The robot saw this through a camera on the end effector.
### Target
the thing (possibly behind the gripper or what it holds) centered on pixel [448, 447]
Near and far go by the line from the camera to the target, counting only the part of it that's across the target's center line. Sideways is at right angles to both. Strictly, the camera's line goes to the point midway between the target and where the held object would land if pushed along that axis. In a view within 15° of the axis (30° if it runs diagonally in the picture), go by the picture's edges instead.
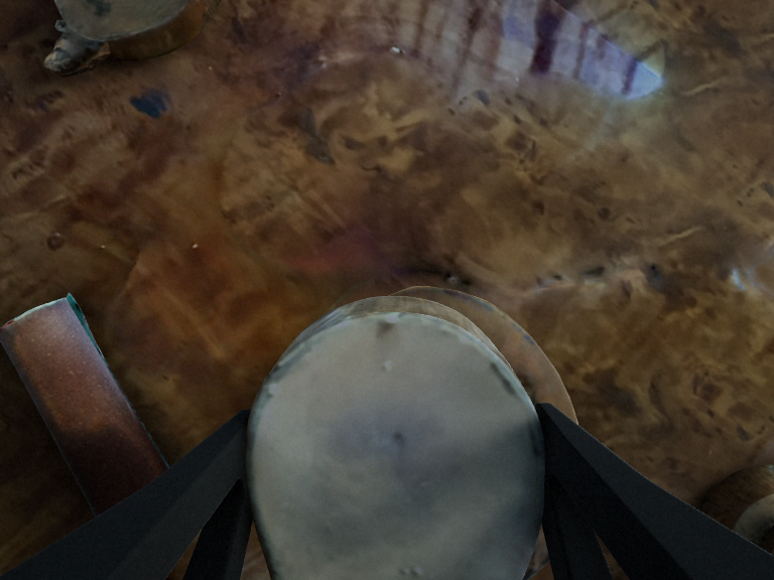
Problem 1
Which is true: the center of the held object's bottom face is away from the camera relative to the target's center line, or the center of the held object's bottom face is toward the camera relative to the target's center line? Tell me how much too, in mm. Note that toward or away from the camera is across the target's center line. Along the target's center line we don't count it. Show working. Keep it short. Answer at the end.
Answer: Leading end at (386, 452), target at (448, 447)
Gap along the axis ≈ 3.9 mm
Pushed straight on, it lands at (385, 446)
Its miss has a component of 22.9 px toward the camera
Scale that way ≈ 3.95 px/mm
Offset = 22.9 / 3.95 = 5.8 mm
Answer: Toward, 5.8 mm
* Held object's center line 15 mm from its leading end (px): (384, 477)
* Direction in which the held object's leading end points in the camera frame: [0.03, -0.04, 1.00]
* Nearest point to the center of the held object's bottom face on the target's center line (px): (451, 452)
